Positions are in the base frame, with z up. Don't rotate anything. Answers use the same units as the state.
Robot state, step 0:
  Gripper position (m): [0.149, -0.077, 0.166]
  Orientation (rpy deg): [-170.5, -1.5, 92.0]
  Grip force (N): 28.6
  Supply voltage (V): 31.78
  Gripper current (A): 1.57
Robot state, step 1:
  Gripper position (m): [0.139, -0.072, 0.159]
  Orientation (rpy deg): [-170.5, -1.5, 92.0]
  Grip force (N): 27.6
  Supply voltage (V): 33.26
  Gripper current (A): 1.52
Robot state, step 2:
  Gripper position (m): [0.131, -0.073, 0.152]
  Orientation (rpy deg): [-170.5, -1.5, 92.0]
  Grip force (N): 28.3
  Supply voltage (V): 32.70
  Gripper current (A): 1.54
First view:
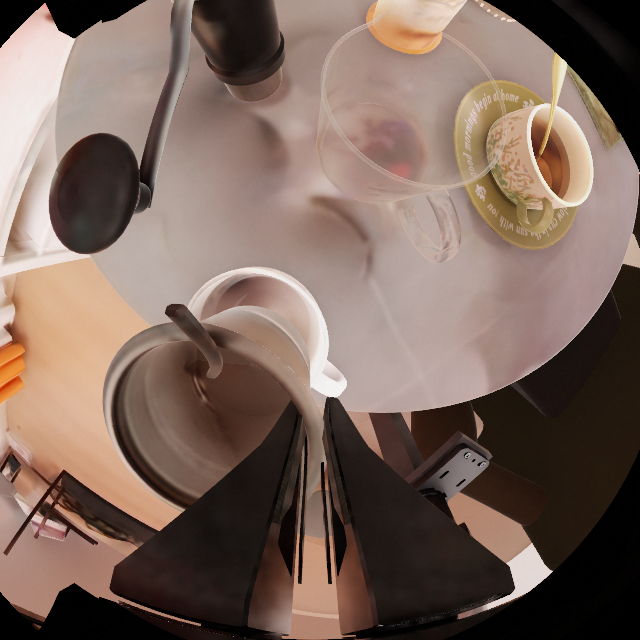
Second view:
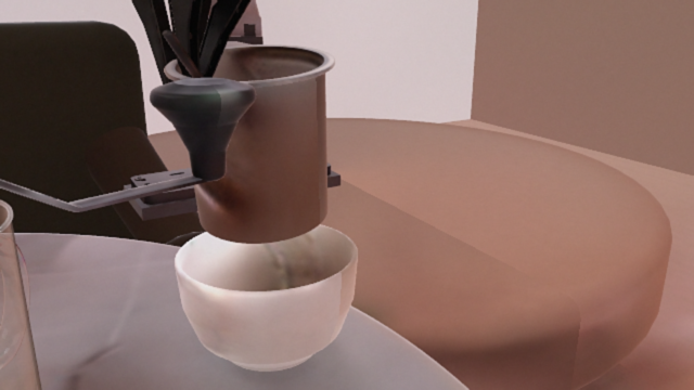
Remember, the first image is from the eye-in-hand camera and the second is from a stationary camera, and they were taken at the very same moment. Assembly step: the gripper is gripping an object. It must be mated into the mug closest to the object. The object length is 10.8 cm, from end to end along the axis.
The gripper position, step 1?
[0.139, -0.072, 0.159]
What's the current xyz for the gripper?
[0.131, -0.073, 0.152]
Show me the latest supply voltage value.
32.70 V
